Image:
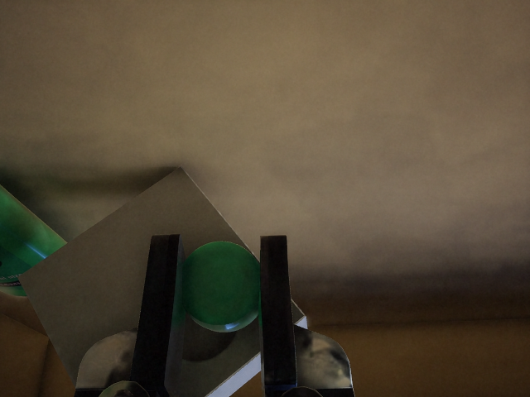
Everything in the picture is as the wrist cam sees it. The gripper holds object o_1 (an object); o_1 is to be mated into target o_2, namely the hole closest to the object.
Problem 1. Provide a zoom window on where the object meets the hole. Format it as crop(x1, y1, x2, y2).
crop(150, 177, 370, 397)
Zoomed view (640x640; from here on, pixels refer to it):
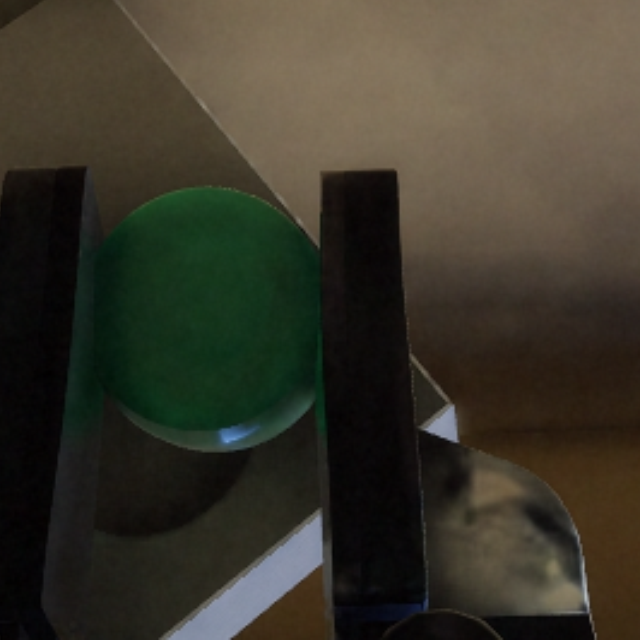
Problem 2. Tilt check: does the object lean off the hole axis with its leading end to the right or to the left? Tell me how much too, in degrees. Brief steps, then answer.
Leading end at [218, 331]
10 mm back along its center line: [207, 312]
If it were straight, that would be at [199, 298]
The difference has a component of 8.5 px to the right
At about 10.74 px/mm, that's 8.5 / 10.74 = 0.8 mm
Its rear end leans asin(0.8 / 10) = 5° that way, so its leading end points to the left
=> 5° left
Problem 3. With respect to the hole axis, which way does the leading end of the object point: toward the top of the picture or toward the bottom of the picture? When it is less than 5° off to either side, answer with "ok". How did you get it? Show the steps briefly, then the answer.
Leading end at [218, 331]
10 mm back along its center line: [207, 312]
If it were straight, that would be at [199, 298]
The difference has a component of 13.4 px toward the bottom of the picture
At about 10.5 px/mm, that's 13.4 / 10.5 = 1.3 mm
Its rear end leans asin(1.3 / 10) = 7° that way, so its leading end points toward the top of the picture
=> up
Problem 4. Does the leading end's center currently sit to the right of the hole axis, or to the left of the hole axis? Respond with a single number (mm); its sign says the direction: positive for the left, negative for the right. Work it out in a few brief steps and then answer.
Leading end at [218, 331], hole at [144, 416]
Gap along the axis ≈ 11.6 mm
Pushed straight in, it lands at [237, 364]
Its miss has a component of 90.9 px to the right
Scale that way ≈ 9.39 px/mm
Offset = 90.9 / 9.39 = 9.7 mm
=> -9.7
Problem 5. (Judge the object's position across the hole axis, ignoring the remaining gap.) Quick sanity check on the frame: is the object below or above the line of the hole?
Above
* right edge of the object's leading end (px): [337, 329]
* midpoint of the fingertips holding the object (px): [207, 223]
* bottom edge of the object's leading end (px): [215, 454]
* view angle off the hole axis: 19°
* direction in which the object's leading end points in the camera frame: [0.02, 0.35, 0.94]
